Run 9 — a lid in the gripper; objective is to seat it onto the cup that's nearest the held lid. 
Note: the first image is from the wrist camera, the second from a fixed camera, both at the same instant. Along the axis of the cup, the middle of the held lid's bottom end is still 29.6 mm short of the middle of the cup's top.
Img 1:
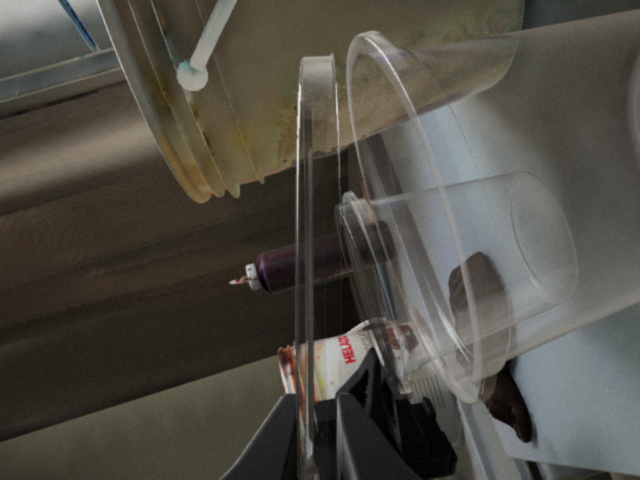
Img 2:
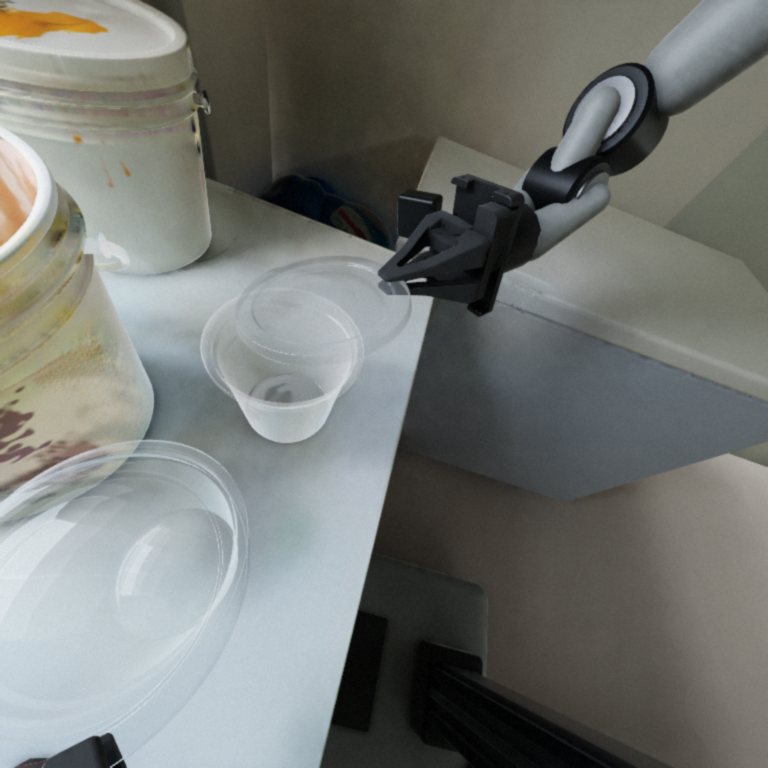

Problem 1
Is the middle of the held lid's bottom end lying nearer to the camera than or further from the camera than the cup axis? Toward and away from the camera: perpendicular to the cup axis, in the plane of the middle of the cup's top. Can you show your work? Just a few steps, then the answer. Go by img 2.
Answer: Img 2: leading end at [326, 305], cup at [288, 340]
Img 1: leading end at [330, 291], cup at [402, 222]
Let g be the gap along the axis, d the offset away from img 2's camera, and s the offset to the right in img 2
s ≈ 25.9 mm
In img 2 it looks 27.0 mm out along the axis: 0.63 g + 0.77 d - 0.06 s = 27.0
In img 1 it looks 24.3 mm out along the axis: 0.98 g - 0.15 d - 0.12 s = 24.3
Solving: g = 29.9 mm, d = 12.6 mm
Answer: further
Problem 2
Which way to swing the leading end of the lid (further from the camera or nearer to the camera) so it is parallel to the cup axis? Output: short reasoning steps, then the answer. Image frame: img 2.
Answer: If it were straight, the lid would be seen about 46° from end-on
It's seen about 56° from end-on
Its back end leans 56 - 46 = 10° further from the camera, so its leading end points nearer to the camera
Answer: further
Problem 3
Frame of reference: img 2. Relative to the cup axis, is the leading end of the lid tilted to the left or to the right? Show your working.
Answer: Leading end at [326, 305]
10 mm back along its center line: [323, 293]
If it were straight, that would be at [327, 294]
The difference has a component of 3.5 px to the left
At about 1.44 px/mm, that's 3.5 / 1.44 = 2.4 mm
Its back end leans asin(2.4 / 10) = 14° that way, so its leading end points to the right
Answer: right
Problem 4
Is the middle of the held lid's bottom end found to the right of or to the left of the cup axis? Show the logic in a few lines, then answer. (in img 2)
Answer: Leading end at [326, 305], cup at [288, 340]
Gap along the axis ≈ 29.6 mm
Pushed straight on, it lands at [322, 331]
Its miss has a component of 33.7 px to the right
Scale that way ≈ 1.3 px/mm
Offset = 33.7 / 1.3 = 25.9 mm
Answer: right
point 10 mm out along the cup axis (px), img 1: [372, 231]
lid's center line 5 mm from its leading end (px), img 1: [312, 291]
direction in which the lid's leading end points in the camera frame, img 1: [1.00, 0.00, 0.01]
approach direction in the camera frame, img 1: [0.95, -0.29, 0.04]
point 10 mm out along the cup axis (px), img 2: [288, 332]
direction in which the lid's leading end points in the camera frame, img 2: [0.01, 0.66, 0.75]
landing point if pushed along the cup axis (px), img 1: [431, 259]
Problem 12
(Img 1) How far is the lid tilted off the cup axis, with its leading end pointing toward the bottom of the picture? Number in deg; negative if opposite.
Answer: 17
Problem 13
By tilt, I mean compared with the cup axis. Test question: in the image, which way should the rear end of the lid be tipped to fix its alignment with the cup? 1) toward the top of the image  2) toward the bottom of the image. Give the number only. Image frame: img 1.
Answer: 2
